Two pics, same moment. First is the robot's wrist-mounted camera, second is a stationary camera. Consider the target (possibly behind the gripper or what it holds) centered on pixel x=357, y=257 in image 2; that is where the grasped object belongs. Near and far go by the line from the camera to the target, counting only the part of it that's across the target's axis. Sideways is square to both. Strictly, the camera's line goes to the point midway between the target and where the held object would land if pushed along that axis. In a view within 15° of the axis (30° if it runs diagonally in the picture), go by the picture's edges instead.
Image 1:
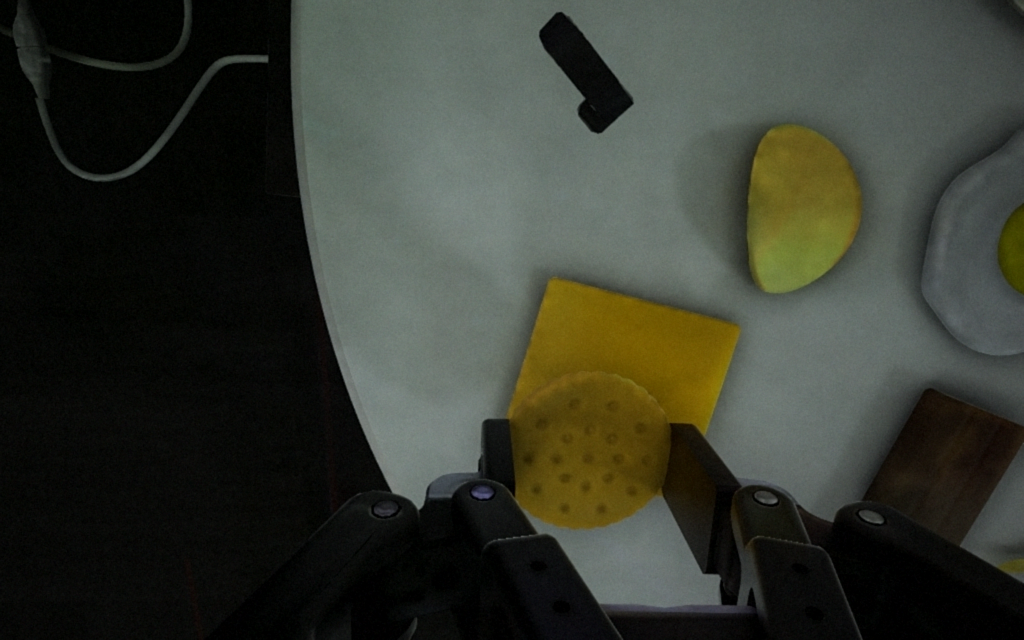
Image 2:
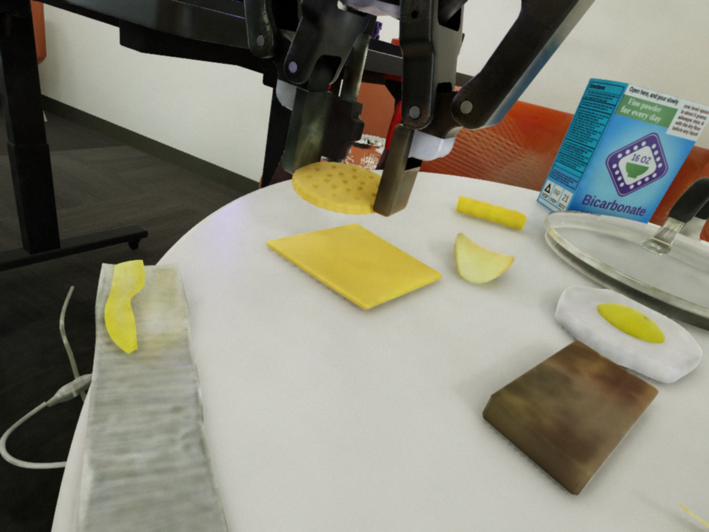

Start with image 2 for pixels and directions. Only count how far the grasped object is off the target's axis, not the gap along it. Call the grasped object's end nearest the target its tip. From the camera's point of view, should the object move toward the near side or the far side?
Toward the near side.
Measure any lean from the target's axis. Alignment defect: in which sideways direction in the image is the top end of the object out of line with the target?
Left
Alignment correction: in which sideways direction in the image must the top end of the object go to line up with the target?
Right
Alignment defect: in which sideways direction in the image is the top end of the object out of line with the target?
Left
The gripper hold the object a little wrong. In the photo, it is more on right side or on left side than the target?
Left side
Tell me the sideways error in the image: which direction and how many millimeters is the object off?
Left, 14.7 mm
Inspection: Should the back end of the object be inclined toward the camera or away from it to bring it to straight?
The back end should be inclined 7° away from the camera.
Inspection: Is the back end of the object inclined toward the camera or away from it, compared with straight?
The back end is inclined 7° toward the camera.
